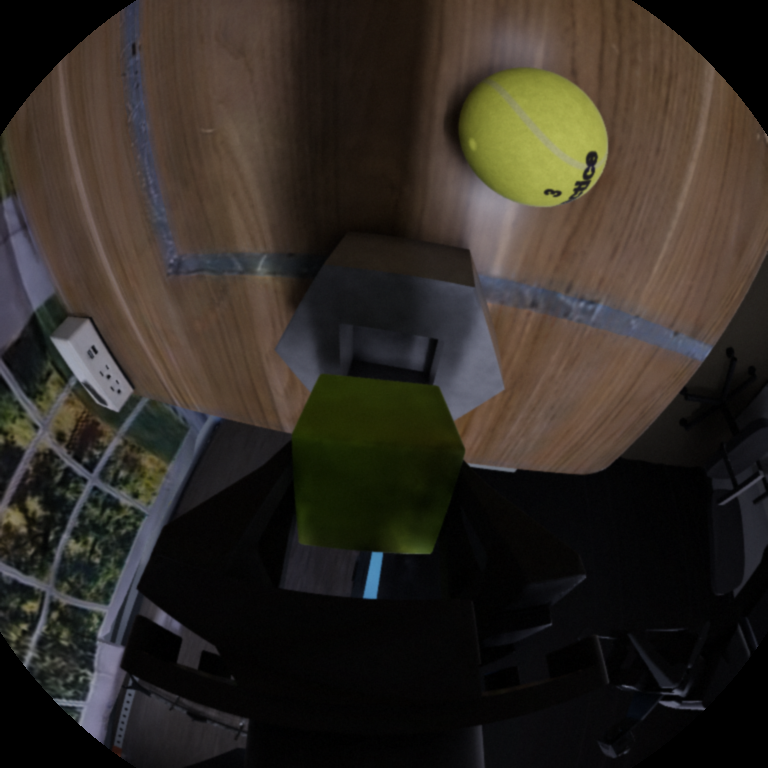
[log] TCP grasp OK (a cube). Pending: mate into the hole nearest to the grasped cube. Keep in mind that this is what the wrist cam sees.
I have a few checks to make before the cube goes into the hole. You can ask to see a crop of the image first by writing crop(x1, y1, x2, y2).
crop(190, 260, 550, 620)
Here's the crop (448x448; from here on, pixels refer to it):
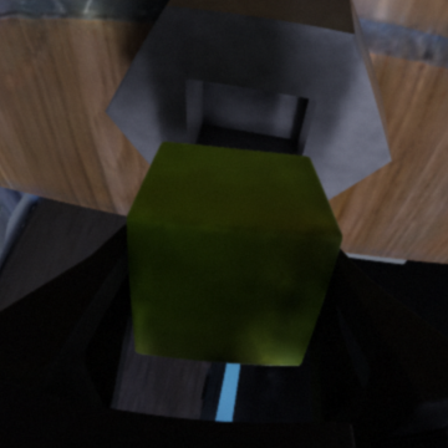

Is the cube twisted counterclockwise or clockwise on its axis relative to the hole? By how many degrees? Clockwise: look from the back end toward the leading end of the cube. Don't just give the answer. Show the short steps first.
Across its leading end, its midline runs from (159, 205) to (297, 218)
Matched to the hole, that would run from (159, 205) to (297, 217)
So it's rolled about 0°
Final answer: 0°

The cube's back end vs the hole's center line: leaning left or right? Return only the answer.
right

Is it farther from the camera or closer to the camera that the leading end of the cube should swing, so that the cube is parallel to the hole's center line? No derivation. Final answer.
closer

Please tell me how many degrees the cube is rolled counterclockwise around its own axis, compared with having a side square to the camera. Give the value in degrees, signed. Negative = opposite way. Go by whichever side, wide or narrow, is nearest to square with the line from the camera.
-4

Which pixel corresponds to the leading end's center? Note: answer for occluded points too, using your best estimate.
(228, 212)

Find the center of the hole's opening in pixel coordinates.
(245, 135)

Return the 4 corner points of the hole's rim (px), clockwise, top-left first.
(185, 78), (317, 100), (294, 182), (188, 164)

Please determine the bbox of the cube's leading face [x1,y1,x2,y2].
[158, 139, 310, 271]

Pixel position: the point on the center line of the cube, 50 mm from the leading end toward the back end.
(226, 298)

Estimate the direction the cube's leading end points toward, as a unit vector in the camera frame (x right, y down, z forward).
[-0.01, -0.39, 0.92]

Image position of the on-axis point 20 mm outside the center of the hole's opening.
(238, 167)

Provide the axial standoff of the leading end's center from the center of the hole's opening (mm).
45.2 mm

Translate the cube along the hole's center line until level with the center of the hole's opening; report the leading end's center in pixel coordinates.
(246, 134)
